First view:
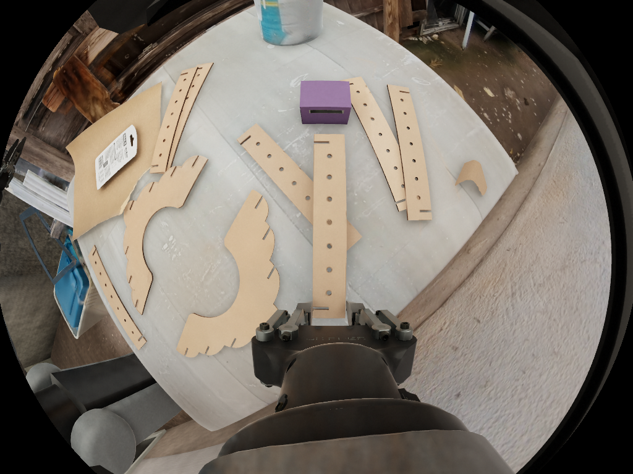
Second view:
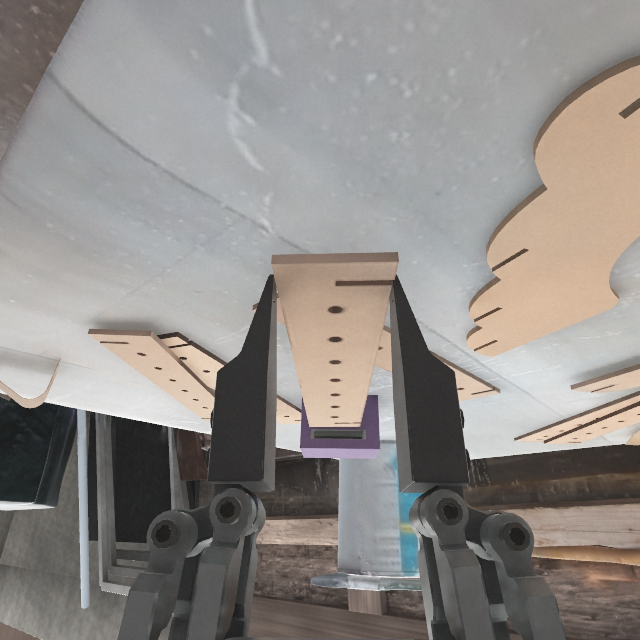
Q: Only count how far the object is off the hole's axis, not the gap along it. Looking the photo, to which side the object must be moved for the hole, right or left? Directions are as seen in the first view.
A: Left
